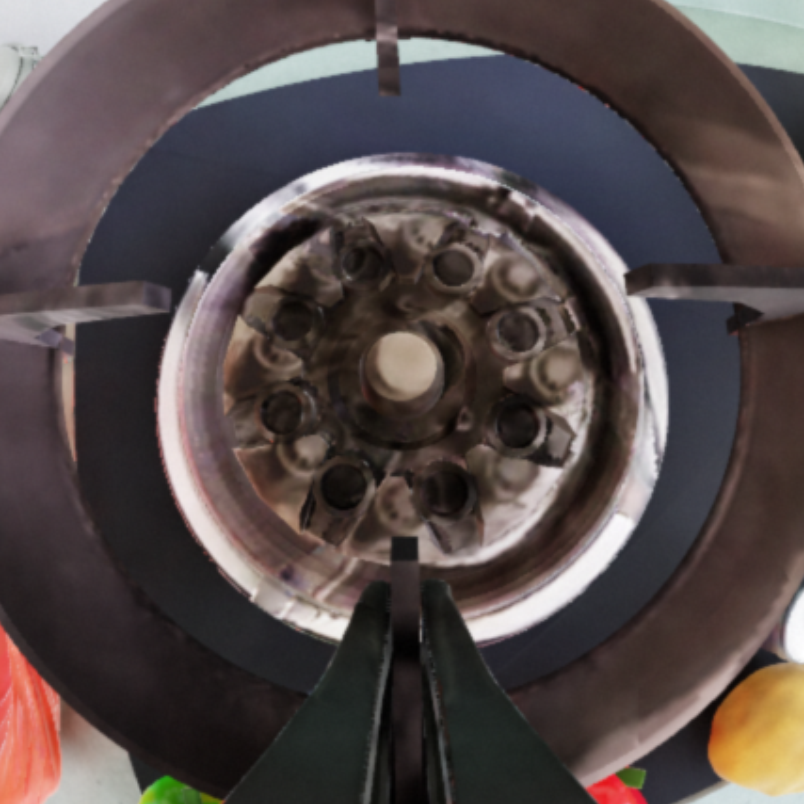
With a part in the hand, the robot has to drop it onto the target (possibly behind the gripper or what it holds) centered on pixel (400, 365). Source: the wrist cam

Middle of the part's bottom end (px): (399, 335)
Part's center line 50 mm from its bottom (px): (396, 272)
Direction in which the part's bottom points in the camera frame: [0.04, 0.15, 0.99]
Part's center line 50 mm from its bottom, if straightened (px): (390, 246)
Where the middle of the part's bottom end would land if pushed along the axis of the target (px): (403, 377)
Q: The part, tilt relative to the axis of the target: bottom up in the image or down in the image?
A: Up
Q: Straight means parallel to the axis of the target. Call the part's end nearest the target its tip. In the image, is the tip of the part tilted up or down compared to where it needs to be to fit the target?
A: up
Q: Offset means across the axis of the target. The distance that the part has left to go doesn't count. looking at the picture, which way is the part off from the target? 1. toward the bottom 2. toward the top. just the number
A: 1
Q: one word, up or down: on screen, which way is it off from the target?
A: down
